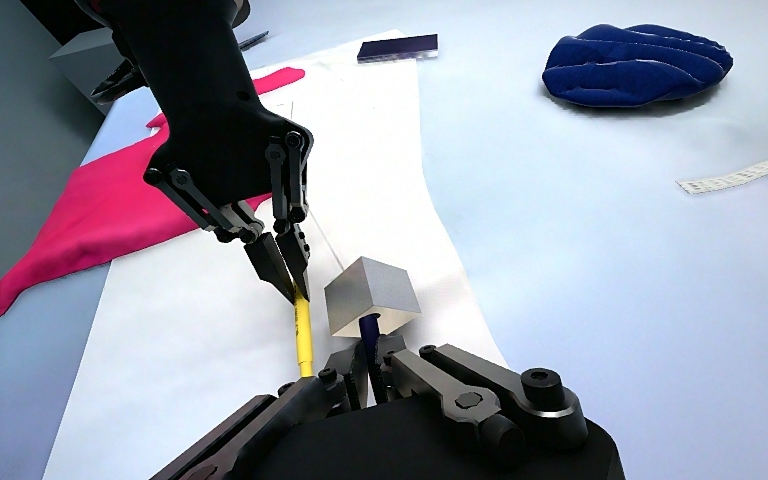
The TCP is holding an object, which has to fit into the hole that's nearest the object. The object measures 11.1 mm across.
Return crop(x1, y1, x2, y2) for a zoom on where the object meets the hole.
crop(310, 290, 440, 420)
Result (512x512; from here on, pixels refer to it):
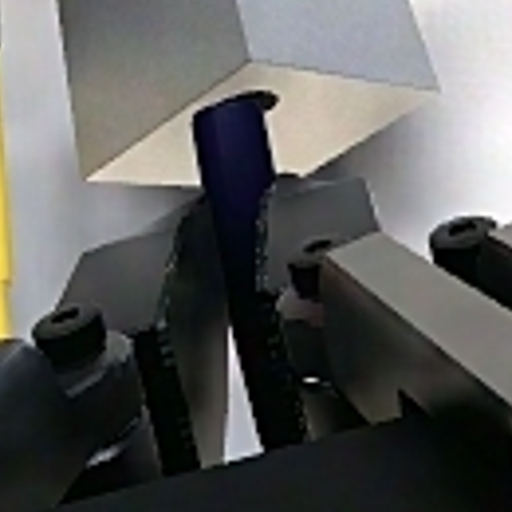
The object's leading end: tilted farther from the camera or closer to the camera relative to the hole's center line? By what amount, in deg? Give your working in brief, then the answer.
If it were straight, the object would be seen about 69° from end-on
It's seen about 76° from end-on
Its back end leans 76 - 69 = 7° farther from the camera, so its leading end points closer to the camera
Answer: closer, 7°
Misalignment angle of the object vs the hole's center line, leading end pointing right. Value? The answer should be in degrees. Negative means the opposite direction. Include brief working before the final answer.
Leading end at [225, 109]
30 mm back along its center line: [265, 326]
If it were straight, that would be at [274, 319]
The difference has a component of 10.3 px left
At about 7.44 px/mm, that's 10.3 / 7.44 = 1.4 mm
Its back end leans asin(1.4 / 30) = 3° that way, so its leading end points right
Answer: +3
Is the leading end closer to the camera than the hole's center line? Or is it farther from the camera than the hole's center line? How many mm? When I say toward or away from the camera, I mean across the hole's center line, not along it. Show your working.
Leading end at [225, 109], hole at [242, 108]
Gap along the axis ≈ 4.0 mm
Pushed straight in, it lands at [220, 85]
Its miss has a component of 27.9 px closer to the camera
Scale that way ≈ 2.45 px/mm
Offset = 27.9 / 2.45 = 11.4 mm
Answer: closer, 11.4 mm
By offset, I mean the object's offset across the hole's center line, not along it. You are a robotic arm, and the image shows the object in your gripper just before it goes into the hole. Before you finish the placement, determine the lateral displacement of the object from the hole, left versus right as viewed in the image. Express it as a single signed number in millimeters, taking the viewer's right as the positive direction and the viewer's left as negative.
-2.7 mm
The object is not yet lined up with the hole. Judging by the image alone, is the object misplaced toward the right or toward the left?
Toward the left
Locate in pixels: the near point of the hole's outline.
[239, 93]
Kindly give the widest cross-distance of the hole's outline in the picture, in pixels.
75 px
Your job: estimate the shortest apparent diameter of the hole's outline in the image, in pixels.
28 px
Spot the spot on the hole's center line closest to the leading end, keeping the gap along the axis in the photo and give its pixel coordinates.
[248, 131]
